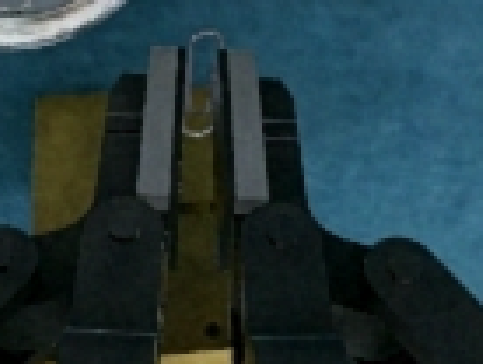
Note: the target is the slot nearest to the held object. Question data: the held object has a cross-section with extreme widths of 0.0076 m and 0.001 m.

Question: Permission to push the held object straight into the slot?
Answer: Yes. It's lined up and straight, so slide it straight in.
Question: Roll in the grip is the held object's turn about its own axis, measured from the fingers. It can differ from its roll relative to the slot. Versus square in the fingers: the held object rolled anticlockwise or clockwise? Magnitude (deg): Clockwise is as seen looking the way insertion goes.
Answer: Can't tell exactly from this view: somewhere between 1° clockwise and 31° anticlockwise. I'd look again from closer, or from another side.
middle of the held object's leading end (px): (197, 135)
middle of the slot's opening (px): (192, 207)
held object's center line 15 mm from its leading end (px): (200, 84)
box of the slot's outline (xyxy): [171, 200, 214, 215]
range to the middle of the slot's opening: 17.6 cm
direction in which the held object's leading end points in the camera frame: [-0.04, 0.65, 0.76]
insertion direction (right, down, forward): [-0.04, 0.67, 0.74]
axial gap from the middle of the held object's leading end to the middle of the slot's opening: 24.7 mm
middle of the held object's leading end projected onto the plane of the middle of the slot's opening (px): (192, 206)
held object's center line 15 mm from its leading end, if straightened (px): (201, 82)
